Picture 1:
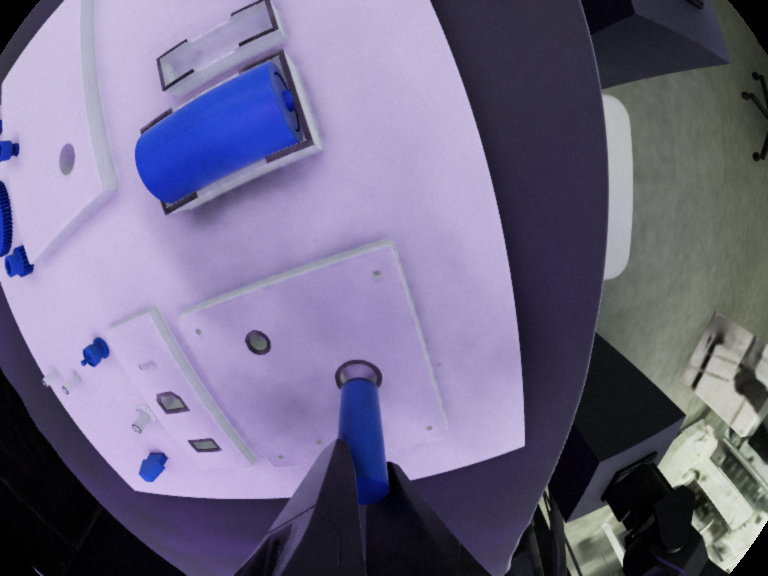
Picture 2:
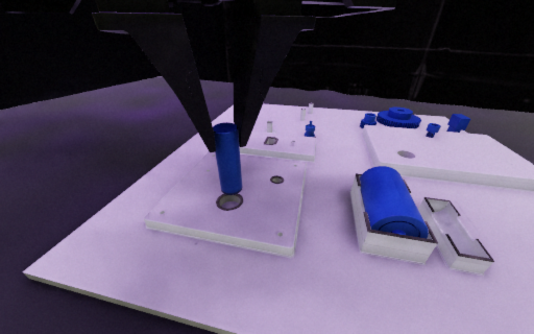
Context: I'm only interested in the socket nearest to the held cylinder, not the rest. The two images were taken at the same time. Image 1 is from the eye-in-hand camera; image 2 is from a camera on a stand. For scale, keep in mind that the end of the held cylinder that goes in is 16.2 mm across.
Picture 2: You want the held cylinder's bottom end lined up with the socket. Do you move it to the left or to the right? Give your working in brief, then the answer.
Leading end at (231, 188), socket at (229, 200)
Gap along the axis ≈ 15.3 mm
Pushed straight in, it lands at (233, 203)
Its miss has a component of 3.4 px to the right
Scale that way ≈ 1.27 px/mm
Offset = 3.4 / 1.27 = 2.7 mm
Answer: Left
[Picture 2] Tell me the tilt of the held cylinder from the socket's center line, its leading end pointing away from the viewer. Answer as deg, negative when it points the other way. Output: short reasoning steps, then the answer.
If it were straight, the held cylinder would be seen about 53° from end-on
It's seen about 50° from end-on
Its rear end leans 53 - 50 = 3° toward the viewer, so its leading end points away from the viewer
Answer: 3
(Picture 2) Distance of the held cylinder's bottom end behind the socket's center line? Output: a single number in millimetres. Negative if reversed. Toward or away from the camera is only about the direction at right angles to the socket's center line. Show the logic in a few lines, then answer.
Picture 2: leading end at (231, 188), socket at (229, 200)
Picture 1: leading end at (359, 392), socket at (358, 378)
Let g be the gap along the axis, d the offset away from picture 2's camera, and s the offset to the right in picture 2
s ≈ 2.7 mm
In picture 2 it looks 9.0 mm out along the axis: 0.76 g + 0.65 d - 0.01 s = 9.0
In picture 1 it looks 0.7 mm across the axis (right is positive): -0.67 d - 0.74 s = 0.7
Solving: g = 15.3 mm, d = -4.0 mm
Answer: -4.0
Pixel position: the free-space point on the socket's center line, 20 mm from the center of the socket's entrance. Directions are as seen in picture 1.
(357, 407)
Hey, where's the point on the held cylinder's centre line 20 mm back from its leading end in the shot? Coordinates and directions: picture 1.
(360, 425)
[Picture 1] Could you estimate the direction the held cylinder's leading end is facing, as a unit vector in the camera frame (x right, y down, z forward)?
[-0.08, -0.33, 0.94]
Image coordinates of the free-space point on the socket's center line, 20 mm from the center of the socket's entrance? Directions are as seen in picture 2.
(227, 180)
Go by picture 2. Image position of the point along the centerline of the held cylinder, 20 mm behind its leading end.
(229, 166)
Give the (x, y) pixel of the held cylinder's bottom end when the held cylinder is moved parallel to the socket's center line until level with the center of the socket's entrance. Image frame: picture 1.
(360, 370)
